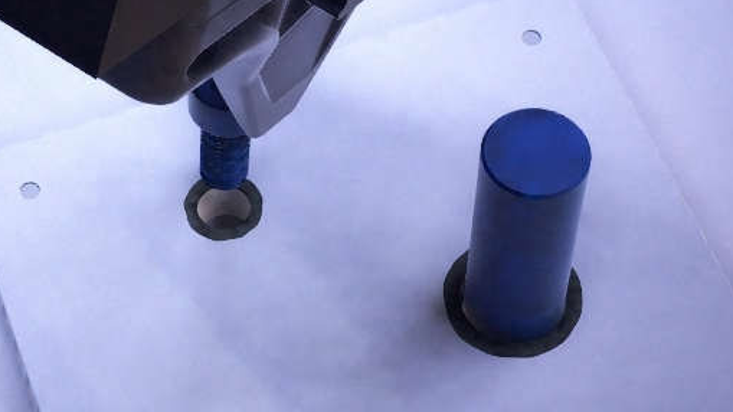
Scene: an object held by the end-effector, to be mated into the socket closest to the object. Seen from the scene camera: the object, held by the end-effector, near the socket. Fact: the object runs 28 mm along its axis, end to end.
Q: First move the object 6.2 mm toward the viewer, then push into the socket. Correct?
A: No. Tilt the object's tail end 3° to the left, pivoting on its bottom. Then make that move, and push it straight in.
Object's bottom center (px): (223, 171)
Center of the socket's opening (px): (223, 205)
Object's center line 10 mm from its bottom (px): (225, 139)
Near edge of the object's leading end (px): (225, 192)
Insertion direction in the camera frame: [0.04, 0.55, 0.84]
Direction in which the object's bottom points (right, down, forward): [-0.02, 0.53, 0.85]
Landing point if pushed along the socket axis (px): (223, 174)
